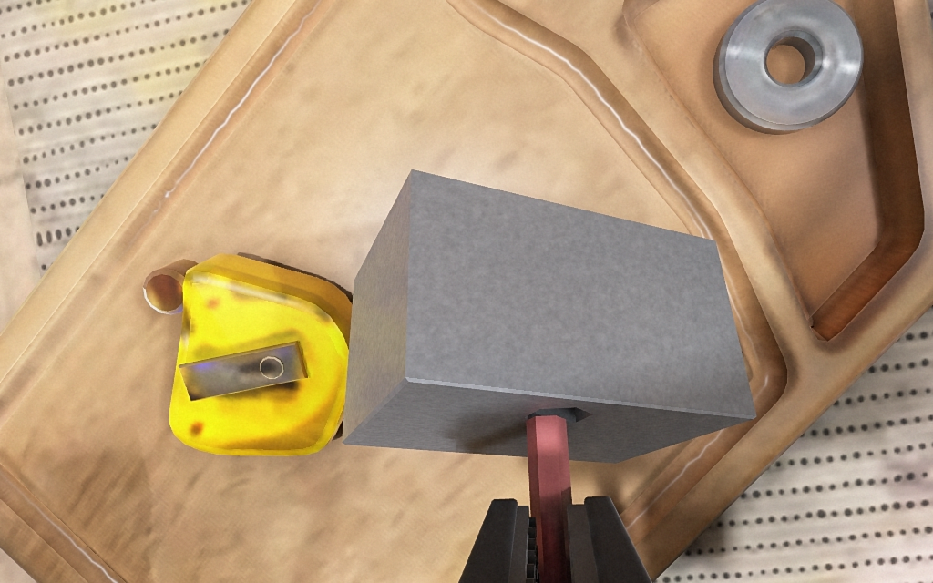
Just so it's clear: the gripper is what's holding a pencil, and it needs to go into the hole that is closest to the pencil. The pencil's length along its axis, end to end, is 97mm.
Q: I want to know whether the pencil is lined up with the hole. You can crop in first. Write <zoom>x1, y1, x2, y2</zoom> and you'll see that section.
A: <zoom>420, 340, 630, 550</zoom>
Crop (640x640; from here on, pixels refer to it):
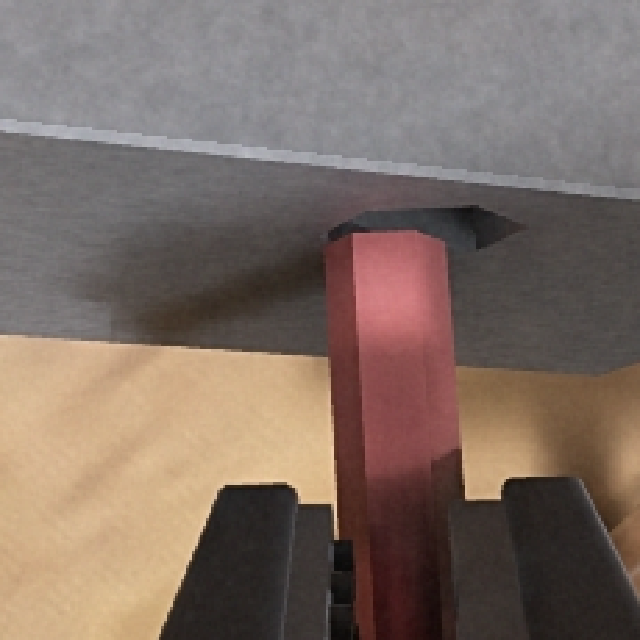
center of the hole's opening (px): (423, 231)
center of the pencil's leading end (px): (384, 244)
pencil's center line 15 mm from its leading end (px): (400, 494)
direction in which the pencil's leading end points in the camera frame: [-0.01, -0.90, 0.43]
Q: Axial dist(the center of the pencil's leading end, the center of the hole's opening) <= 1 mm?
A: yes
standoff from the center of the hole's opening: 0 mm
